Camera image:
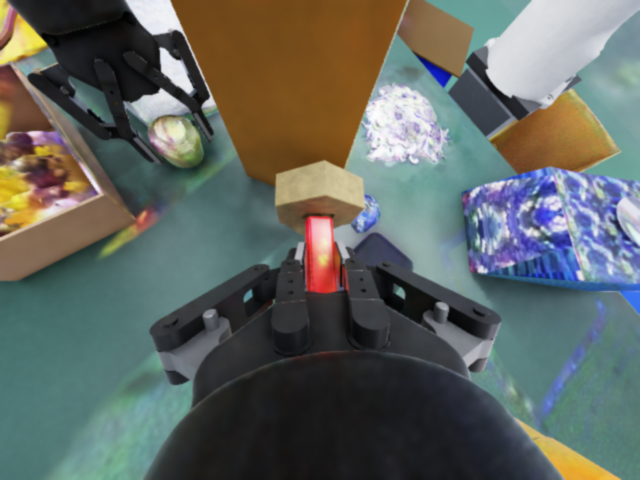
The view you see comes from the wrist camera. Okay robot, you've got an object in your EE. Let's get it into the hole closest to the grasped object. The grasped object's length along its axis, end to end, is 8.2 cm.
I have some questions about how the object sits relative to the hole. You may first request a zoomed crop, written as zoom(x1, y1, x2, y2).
zoom(260, 190, 390, 320)
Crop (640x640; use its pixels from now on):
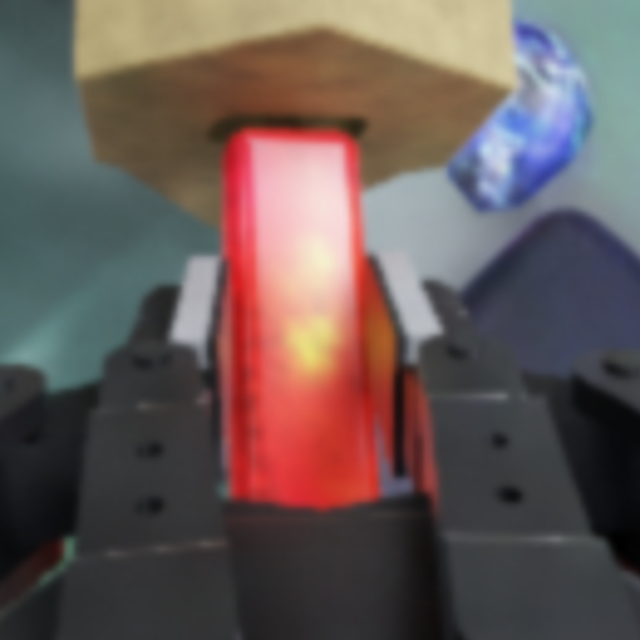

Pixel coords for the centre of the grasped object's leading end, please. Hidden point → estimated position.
(288, 134)

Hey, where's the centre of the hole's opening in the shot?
(287, 130)

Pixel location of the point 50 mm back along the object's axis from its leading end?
(301, 408)

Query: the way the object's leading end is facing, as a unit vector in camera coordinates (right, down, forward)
[-0.04, -0.97, 0.25]

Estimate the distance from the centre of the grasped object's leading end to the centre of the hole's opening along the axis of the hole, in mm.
2 mm

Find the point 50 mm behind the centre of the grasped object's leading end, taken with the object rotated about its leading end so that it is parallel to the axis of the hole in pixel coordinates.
(296, 409)

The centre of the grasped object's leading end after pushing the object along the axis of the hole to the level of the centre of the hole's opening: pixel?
(288, 121)

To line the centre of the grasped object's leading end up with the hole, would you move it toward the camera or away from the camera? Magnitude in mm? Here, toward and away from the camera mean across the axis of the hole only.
Hard to tell from this view: probably between 1 mm toward and 10 mm away. I'd look again from closer, or from another side.

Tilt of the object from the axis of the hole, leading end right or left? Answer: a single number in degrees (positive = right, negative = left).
-1
